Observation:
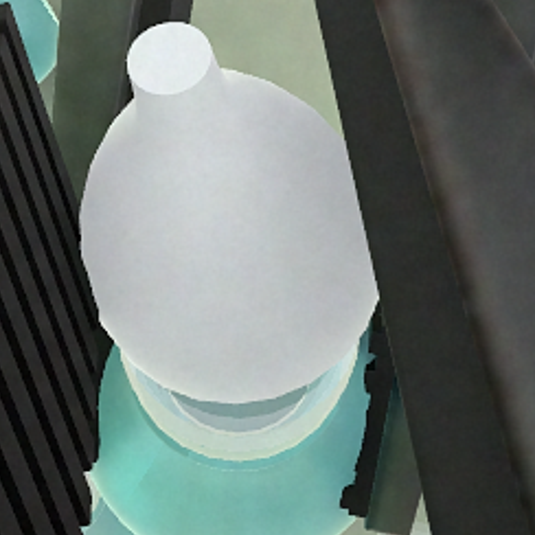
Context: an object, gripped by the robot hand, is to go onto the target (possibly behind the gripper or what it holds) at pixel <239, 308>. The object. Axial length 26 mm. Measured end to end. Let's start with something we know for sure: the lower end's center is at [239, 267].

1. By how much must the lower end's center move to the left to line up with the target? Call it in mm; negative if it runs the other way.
0.1

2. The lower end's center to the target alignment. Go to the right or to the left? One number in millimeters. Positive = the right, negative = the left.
-0.1

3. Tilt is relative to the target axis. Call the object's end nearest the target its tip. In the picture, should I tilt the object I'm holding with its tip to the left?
Yes

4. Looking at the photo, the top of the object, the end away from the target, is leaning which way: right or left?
left

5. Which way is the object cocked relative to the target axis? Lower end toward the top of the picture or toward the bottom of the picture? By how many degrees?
13° down

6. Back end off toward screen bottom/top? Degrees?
Toward screen top, 13°

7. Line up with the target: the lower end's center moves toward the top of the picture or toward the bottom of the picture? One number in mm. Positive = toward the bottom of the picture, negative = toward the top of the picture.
-0.4
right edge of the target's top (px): [362, 307]
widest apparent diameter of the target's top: 247 px
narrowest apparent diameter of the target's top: 242 px
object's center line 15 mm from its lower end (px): [203, 158]
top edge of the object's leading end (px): [243, 140]
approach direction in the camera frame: [0.02, 0.30, 0.95]
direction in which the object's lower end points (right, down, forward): [0.16, 0.50, 0.85]
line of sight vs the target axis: 11°
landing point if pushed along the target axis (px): [240, 313]
